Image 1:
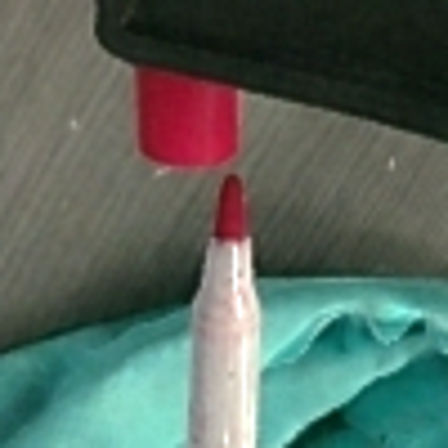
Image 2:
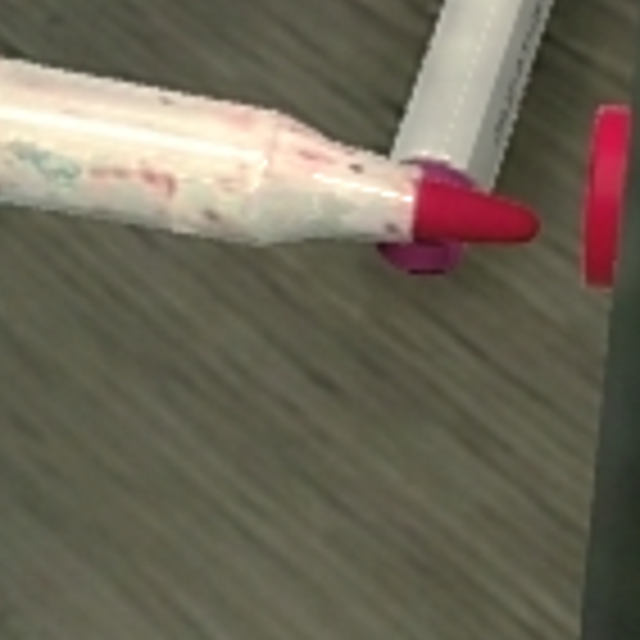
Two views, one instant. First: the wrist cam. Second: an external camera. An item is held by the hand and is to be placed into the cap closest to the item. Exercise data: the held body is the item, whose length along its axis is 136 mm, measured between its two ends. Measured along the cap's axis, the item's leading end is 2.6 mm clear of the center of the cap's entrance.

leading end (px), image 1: [232, 173]
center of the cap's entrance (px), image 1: [187, 150]
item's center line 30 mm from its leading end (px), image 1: [222, 414]
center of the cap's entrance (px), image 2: [591, 197]
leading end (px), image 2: [539, 228]
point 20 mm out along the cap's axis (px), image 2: [256, 167]
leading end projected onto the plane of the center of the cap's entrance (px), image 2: [584, 233]
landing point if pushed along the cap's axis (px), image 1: [233, 150]

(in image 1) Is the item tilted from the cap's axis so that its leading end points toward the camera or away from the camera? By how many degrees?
away, 6°

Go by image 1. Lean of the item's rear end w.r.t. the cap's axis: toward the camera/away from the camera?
toward

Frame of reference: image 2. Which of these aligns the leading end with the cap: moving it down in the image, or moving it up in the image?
up

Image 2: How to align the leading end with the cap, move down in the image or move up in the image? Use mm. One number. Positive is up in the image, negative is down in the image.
2.1
